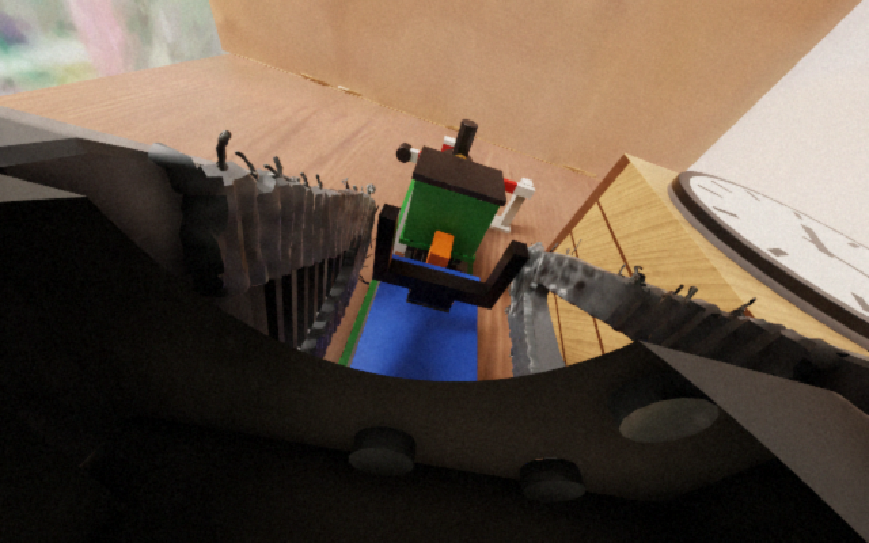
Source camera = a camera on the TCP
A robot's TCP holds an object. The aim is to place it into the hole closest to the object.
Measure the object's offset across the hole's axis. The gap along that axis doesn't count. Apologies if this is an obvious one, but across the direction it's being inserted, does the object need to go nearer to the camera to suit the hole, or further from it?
further
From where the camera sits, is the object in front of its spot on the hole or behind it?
in front
